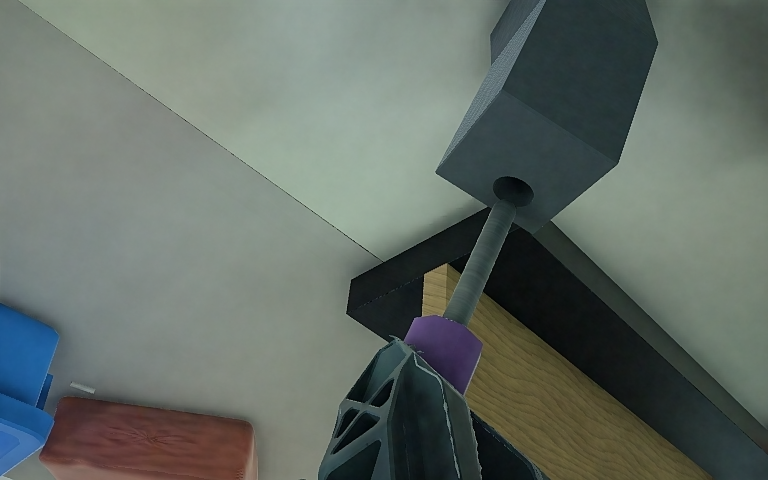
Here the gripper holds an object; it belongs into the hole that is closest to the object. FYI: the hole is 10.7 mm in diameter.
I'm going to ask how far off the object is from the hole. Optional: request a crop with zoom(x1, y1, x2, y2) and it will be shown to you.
zoom(420, 140, 570, 290)
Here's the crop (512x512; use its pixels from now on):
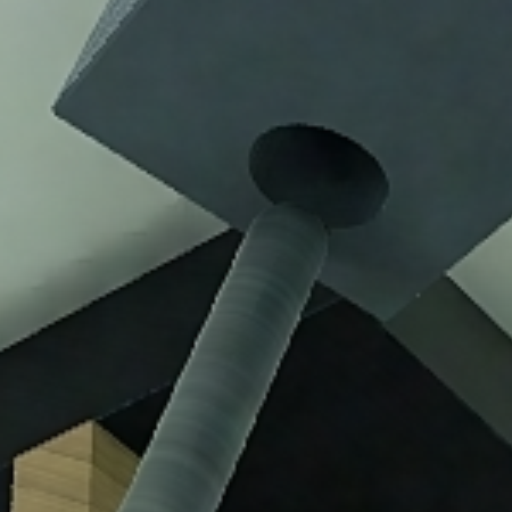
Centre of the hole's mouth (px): (317, 177)
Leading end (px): (299, 214)
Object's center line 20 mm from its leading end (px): (209, 417)
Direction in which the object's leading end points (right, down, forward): [0.41, -0.74, 0.53]
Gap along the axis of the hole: 1.0 mm
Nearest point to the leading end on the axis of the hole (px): (313, 186)
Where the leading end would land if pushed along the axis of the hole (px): (303, 205)
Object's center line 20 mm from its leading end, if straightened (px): (210, 418)
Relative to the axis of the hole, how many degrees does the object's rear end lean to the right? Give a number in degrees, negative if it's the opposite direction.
0
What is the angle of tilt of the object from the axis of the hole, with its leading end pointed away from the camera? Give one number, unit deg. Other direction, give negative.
0
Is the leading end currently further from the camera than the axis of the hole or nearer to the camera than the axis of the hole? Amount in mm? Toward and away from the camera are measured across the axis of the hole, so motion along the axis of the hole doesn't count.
Further, 3.6 mm
